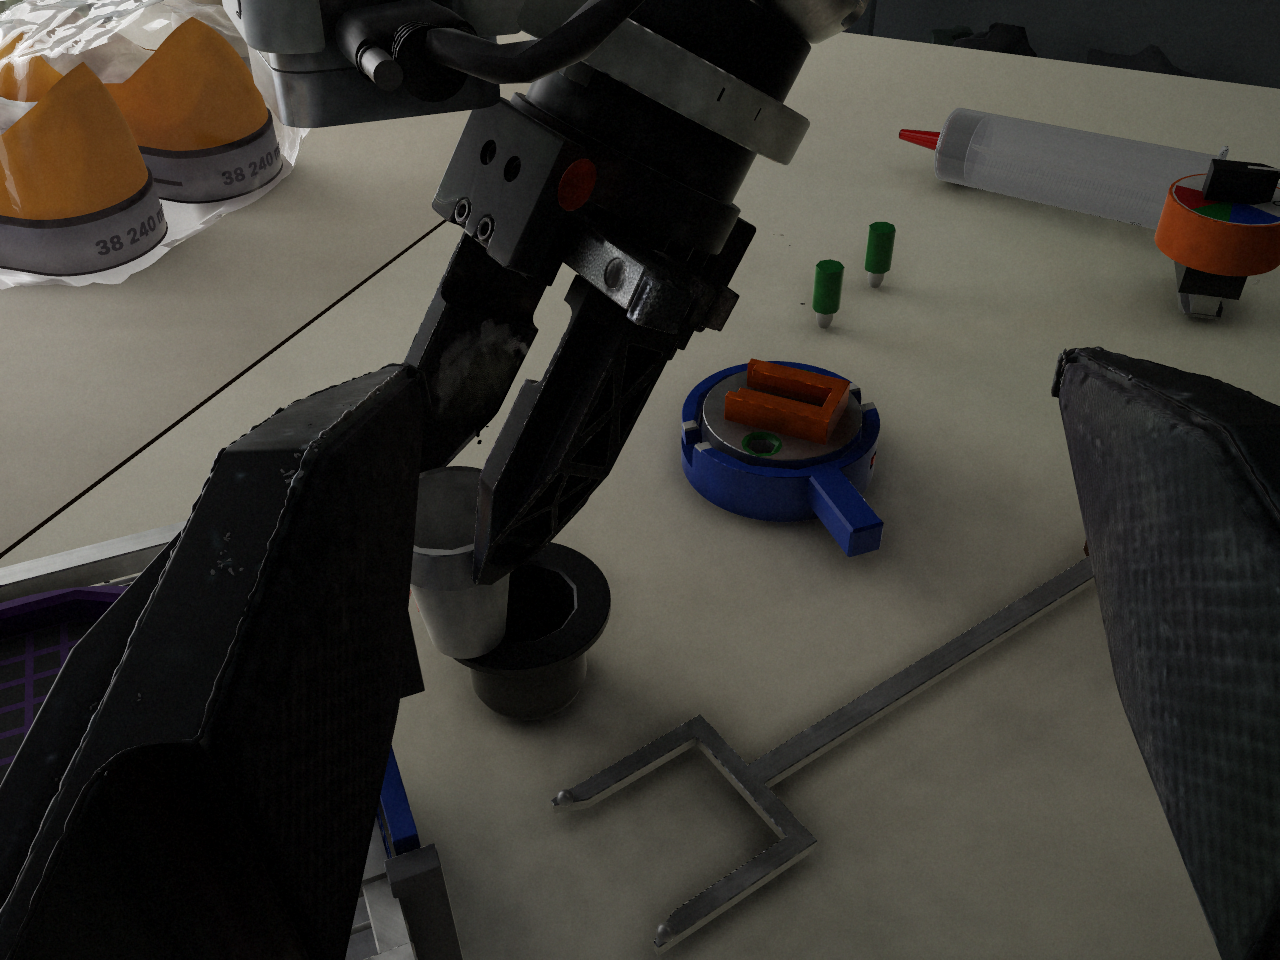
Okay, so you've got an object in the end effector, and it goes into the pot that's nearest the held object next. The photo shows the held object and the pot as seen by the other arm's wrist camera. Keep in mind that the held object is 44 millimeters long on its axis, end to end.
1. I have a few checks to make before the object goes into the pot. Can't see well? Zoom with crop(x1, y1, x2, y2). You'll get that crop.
crop(260, 460, 620, 820)
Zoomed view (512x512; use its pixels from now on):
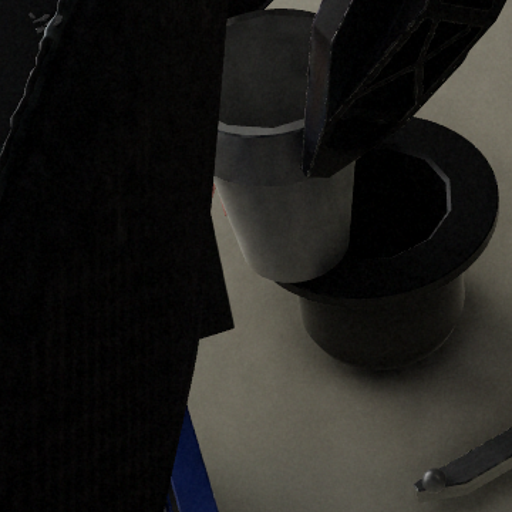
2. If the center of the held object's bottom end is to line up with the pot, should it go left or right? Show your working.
Leading end at x=296, y=242, pot at x=370, y=199
Gap along the axis ≈ 1.2 mm
Pushed straight in, it lands at x=296, y=247
Its miss has a component of 79.6 px left
Scale that way ≈ 5.26 px/mm
Offset = 79.6 / 5.26 = 15.1 mm
So: right
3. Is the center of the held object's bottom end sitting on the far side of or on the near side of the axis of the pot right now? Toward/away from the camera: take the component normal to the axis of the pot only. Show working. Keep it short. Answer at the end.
Leading end at x=296, y=242, pot at x=370, y=199
Gap along the axis ≈ 1.2 mm
Pushed straight in, it lands at x=296, y=247
Its miss has a component of 35.6 px to the near side
Scale that way ≈ 3.75 px/mm
Offset = 35.6 / 3.75 = 9.5 mm
So: near side
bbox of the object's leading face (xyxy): [241, 203, 350, 284]
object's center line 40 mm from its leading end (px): x=272, y=86
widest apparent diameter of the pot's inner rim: 157 px
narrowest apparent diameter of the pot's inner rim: 111 px
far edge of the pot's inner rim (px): x=361, y=146
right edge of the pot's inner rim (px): x=448, y=187
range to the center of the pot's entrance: 31.4 cm
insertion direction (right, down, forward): [0.02, 0.77, 0.64]
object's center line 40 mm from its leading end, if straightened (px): x=269, y=83
